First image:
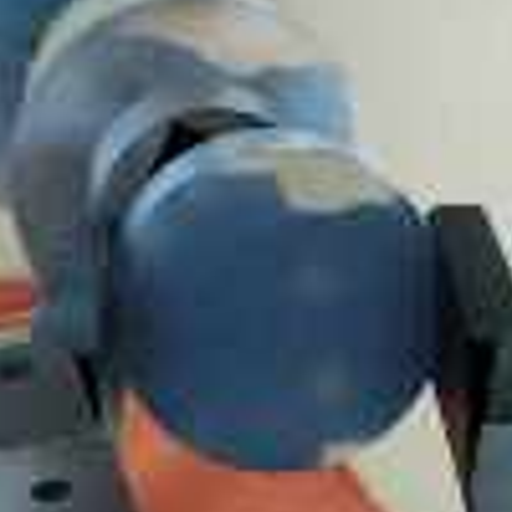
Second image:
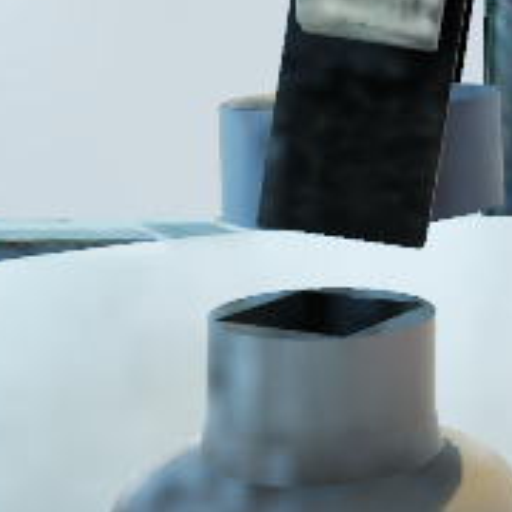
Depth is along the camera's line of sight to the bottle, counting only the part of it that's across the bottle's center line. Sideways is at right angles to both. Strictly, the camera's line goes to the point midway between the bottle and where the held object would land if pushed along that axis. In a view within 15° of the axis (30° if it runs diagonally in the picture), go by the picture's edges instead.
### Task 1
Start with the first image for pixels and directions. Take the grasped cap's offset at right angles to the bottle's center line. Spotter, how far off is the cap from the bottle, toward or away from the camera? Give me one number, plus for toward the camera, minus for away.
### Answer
-6.6 mm

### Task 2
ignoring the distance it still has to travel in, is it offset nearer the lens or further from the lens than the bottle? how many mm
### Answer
further from the lens, 6.6 mm

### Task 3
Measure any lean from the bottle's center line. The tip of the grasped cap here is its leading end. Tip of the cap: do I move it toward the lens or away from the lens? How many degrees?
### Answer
Toward the lens, 3°

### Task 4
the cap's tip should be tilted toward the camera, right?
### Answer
yes

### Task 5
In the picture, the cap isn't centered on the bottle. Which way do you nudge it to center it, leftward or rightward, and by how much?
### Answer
Leftward, 3.1 mm

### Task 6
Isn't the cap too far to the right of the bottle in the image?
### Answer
Yes

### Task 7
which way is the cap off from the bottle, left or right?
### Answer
right
